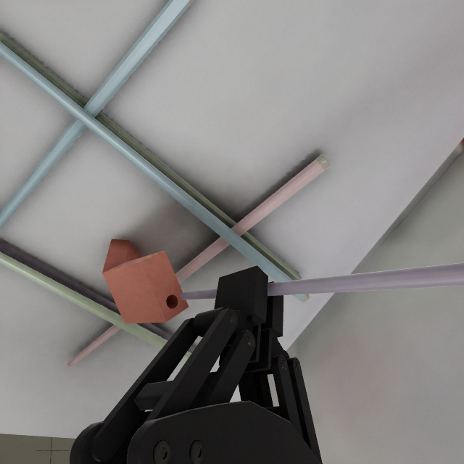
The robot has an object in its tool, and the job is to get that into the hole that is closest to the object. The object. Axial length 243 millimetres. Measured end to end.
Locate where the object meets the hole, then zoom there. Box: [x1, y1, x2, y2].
[140, 240, 240, 340]
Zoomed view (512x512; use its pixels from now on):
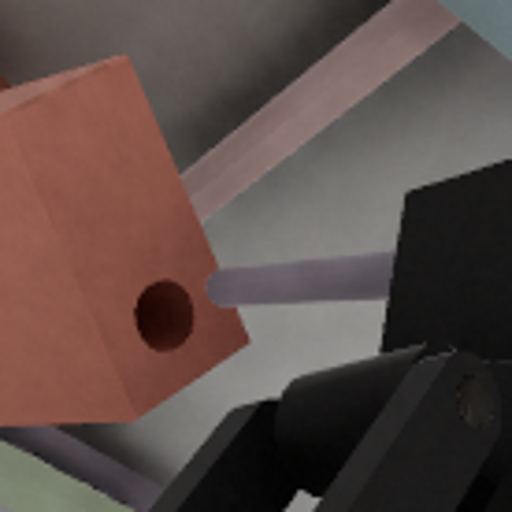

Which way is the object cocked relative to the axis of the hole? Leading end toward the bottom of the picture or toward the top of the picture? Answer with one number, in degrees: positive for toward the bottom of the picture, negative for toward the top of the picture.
-1.6

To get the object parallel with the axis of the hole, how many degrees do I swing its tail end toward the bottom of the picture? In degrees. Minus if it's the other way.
-1.6

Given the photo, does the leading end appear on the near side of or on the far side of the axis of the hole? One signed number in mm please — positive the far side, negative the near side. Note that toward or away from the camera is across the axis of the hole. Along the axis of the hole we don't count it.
0

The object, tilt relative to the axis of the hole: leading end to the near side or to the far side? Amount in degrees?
Near side, 6.3°

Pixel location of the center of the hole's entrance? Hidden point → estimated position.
(165, 315)

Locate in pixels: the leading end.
(214, 288)

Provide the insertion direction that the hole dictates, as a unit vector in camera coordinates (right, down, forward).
[-0.68, 0.20, 0.70]

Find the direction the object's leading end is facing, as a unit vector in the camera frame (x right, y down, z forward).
[-0.76, 0.17, 0.63]

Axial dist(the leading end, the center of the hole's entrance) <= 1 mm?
No

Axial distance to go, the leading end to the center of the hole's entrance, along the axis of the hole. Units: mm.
8 mm

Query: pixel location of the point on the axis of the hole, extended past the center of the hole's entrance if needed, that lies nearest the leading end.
(216, 310)

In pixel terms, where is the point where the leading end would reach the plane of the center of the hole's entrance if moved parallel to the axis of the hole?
(163, 294)
